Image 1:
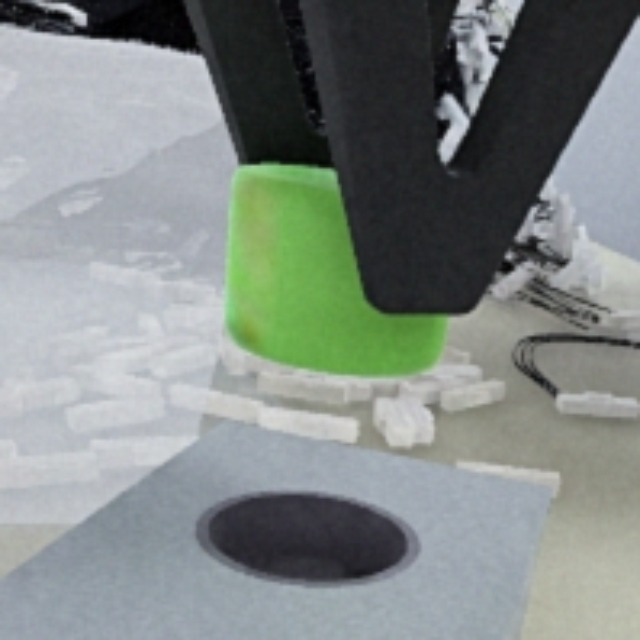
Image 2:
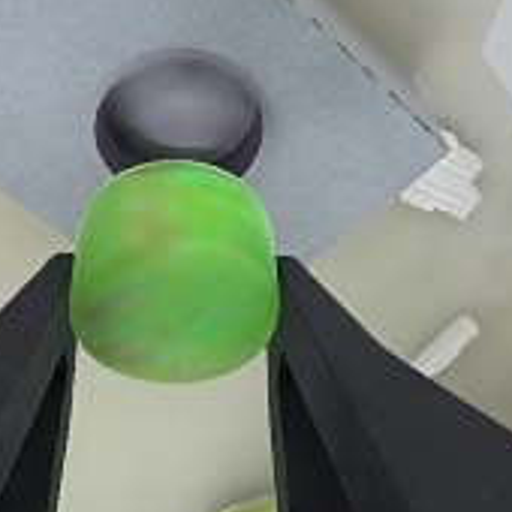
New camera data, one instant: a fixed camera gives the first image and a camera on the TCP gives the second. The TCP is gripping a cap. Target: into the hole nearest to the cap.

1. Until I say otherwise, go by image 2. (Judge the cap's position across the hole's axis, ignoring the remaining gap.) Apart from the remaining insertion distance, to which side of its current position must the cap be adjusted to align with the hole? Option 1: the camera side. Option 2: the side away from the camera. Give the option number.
1
